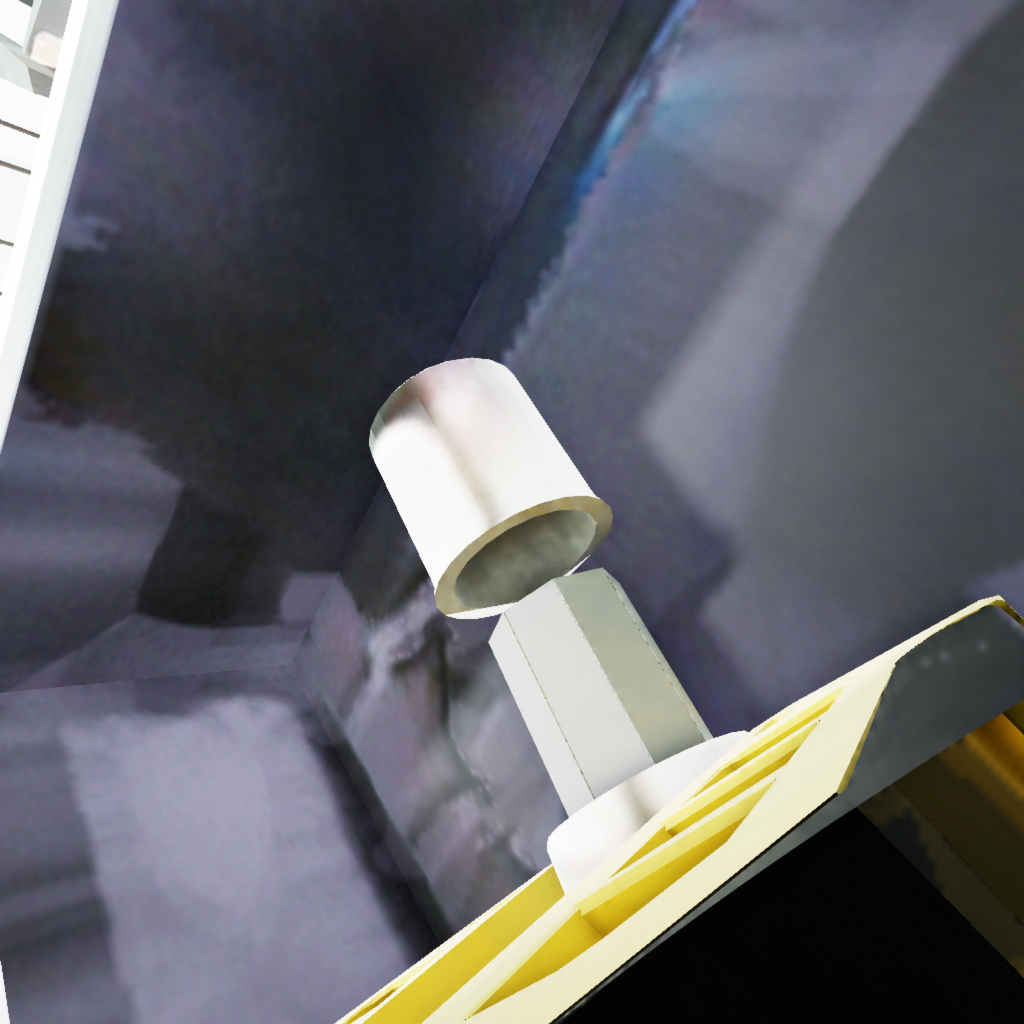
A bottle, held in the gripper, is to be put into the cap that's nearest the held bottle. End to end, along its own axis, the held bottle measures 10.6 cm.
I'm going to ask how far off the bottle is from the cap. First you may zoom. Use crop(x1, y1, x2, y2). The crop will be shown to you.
crop(410, 450, 840, 880)
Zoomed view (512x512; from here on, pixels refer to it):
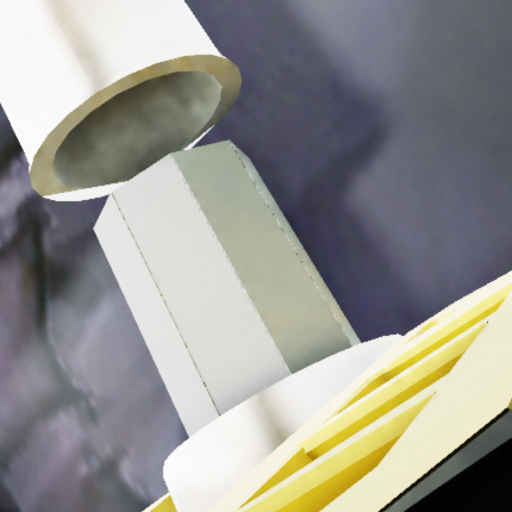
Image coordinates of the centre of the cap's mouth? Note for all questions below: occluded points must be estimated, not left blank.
(139, 132)
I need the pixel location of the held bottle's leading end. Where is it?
(172, 192)
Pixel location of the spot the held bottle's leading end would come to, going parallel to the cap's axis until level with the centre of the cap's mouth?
(147, 148)
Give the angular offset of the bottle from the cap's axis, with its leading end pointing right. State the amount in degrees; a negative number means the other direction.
1
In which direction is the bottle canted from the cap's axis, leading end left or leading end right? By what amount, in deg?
right, 1 degree
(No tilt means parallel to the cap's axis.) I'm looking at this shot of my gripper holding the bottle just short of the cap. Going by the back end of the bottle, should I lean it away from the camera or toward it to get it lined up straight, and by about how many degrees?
Away from the camera, 3°
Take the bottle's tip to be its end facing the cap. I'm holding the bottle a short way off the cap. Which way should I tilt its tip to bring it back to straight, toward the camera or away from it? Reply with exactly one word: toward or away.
toward
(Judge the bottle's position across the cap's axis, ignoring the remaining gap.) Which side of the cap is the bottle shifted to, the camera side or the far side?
The far side, 4 mm.
